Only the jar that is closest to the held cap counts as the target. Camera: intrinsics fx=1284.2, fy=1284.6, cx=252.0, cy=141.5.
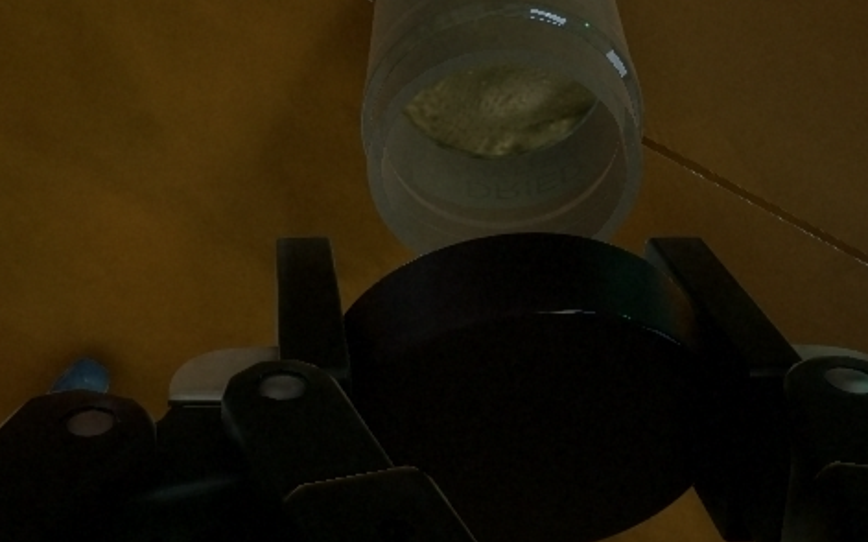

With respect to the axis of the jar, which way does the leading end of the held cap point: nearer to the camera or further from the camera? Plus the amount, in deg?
Nearer, 10°

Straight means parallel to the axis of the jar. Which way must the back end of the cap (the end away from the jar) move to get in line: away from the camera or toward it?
Toward it

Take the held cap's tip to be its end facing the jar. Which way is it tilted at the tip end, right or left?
left

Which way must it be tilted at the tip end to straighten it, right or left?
right

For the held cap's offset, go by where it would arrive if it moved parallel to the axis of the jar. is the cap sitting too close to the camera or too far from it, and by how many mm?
too far from the camera, 5 mm

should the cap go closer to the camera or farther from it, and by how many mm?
closer to the camera, 5 mm
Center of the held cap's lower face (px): [508, 365]
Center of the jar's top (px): [503, 170]
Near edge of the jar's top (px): [495, 48]
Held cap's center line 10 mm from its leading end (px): [522, 433]
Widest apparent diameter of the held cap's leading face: 376 px
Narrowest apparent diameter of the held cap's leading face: 243 px
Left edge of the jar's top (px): [367, 179]
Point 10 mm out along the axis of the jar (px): [505, 209]
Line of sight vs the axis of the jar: 32°
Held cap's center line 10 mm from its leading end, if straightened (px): [512, 423]
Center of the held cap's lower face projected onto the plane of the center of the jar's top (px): [498, 198]
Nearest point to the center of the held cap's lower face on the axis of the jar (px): [514, 334]
